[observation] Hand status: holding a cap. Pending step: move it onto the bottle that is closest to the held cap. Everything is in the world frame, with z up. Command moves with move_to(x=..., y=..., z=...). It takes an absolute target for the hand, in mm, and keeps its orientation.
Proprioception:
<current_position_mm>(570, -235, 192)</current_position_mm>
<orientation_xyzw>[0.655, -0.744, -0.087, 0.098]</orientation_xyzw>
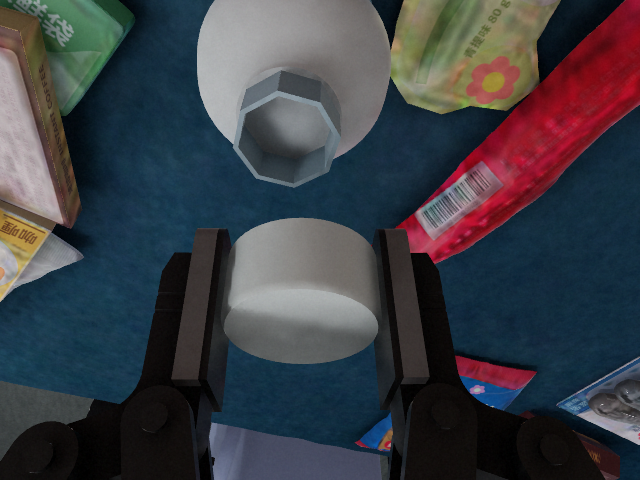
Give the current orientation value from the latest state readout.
[0.655, -0.744, -0.087, 0.098]
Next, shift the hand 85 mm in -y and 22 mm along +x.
move_to(x=592, y=-320, z=192)
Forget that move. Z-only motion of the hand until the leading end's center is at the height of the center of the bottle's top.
move_to(x=570, y=-235, z=157)
